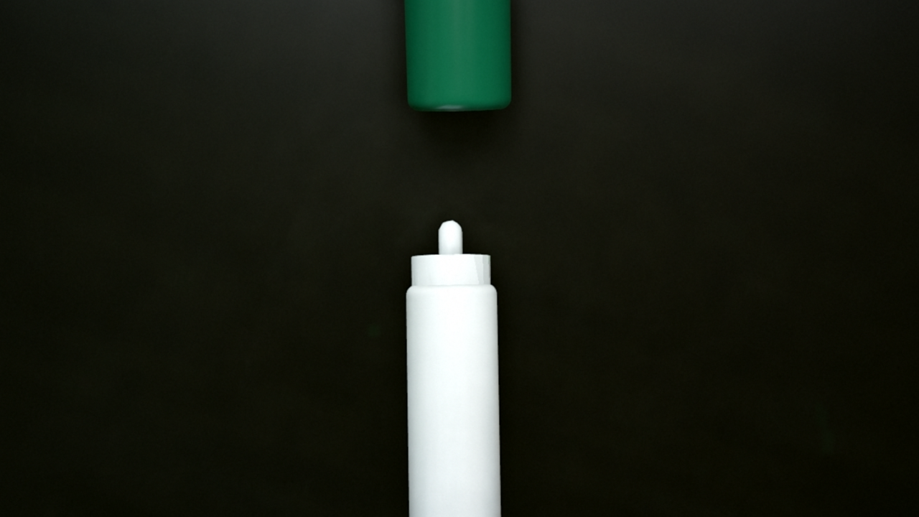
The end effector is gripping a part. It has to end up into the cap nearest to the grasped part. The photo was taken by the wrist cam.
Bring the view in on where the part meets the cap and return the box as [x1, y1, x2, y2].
[110, 0, 600, 490]
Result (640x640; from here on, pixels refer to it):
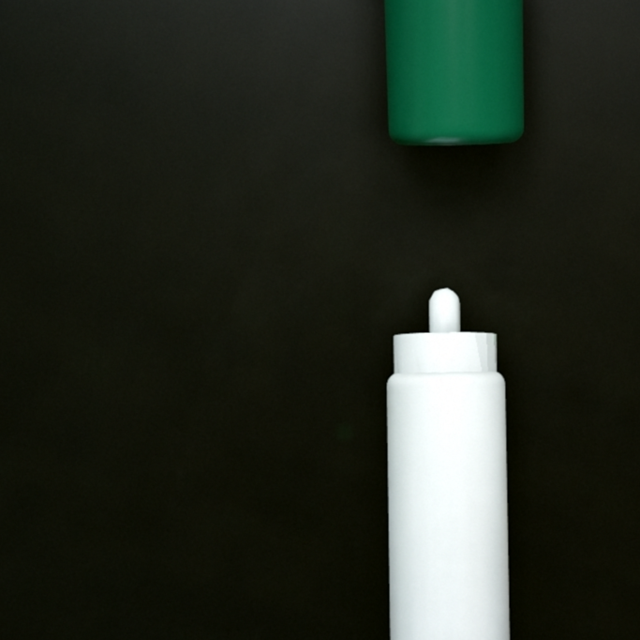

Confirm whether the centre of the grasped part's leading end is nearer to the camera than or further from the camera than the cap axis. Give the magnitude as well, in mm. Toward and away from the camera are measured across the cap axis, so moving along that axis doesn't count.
Can't tell exactly from this view: probably between 4.0 mm nearer and 13.0 mm further. A closer look or another angle would help.

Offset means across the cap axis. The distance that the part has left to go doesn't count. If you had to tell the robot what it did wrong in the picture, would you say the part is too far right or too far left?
I'd say it's too far left.

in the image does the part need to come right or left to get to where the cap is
right

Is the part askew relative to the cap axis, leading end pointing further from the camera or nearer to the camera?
Further
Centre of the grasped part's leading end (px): (444, 288)
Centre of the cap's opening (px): (456, 142)
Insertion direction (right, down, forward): [-0.02, -0.98, -0.20]
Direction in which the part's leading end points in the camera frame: [-0.02, -1.00, 0.05]

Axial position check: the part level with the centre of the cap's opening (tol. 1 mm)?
No
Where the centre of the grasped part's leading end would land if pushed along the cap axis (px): (440, 142)
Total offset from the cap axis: 2.3 mm
